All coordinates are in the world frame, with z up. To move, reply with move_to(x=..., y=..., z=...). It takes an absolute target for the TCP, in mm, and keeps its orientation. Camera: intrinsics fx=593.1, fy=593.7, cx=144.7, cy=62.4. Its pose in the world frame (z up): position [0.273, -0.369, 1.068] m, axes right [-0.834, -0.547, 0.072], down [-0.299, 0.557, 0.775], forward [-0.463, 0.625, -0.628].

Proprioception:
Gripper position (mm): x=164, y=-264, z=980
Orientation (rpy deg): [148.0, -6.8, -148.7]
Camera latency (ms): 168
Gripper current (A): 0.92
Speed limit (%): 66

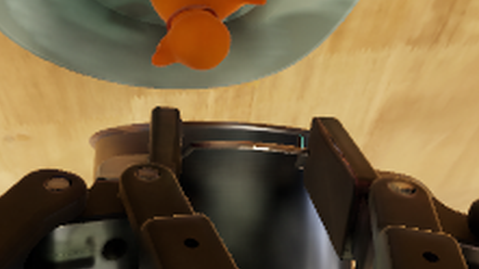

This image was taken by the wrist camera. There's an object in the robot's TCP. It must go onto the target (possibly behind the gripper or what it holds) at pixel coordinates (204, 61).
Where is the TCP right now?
x=164, y=-264, z=980
